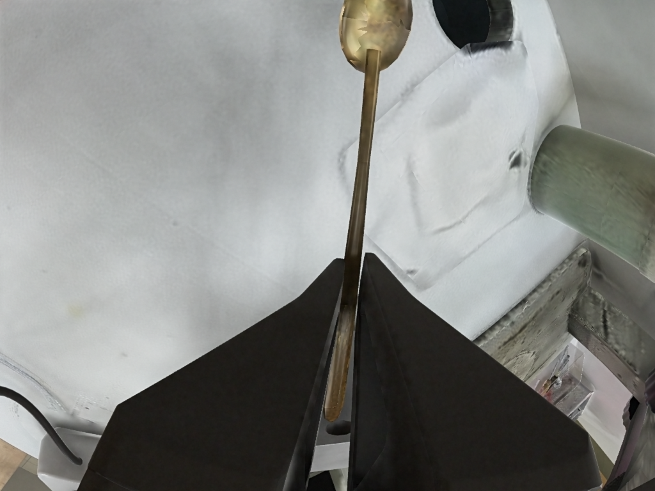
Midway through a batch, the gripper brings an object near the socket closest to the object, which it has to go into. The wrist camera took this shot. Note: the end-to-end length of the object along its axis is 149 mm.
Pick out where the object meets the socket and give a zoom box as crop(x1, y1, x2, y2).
crop(280, 350, 390, 460)
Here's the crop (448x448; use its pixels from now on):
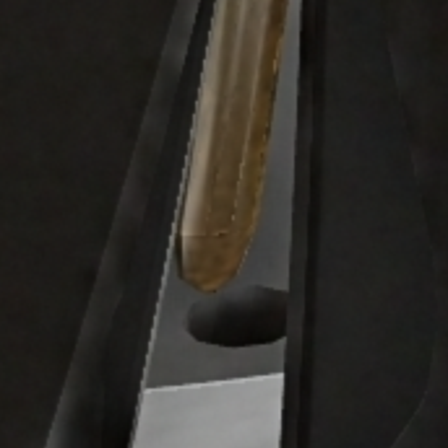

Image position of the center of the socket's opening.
(245, 316)

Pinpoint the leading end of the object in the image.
(206, 286)

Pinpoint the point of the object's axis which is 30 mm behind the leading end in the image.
(237, 76)

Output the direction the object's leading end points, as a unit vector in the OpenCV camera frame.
[-0.08, 0.93, 0.35]

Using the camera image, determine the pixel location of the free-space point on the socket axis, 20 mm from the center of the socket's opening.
(269, 215)

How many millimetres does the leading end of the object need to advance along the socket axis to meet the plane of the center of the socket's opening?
5.2 mm

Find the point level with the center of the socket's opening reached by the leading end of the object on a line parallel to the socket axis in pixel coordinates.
(202, 310)

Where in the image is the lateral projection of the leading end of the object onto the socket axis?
(251, 292)

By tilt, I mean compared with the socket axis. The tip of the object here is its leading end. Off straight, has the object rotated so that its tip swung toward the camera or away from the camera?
Toward the camera

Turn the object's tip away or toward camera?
away

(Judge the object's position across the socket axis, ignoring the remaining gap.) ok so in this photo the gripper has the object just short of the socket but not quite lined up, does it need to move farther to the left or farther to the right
farther to the right

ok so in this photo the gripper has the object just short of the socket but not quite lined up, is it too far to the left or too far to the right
too far to the left
